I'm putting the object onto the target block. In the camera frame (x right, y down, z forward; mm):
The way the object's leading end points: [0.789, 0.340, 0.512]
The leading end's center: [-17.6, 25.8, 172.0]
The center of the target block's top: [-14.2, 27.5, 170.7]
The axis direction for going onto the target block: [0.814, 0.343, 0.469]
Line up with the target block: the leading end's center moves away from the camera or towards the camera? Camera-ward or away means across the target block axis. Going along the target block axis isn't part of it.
Towards
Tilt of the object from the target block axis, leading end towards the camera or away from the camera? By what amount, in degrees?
Away, 3°
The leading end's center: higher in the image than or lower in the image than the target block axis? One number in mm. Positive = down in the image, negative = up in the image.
-0.9
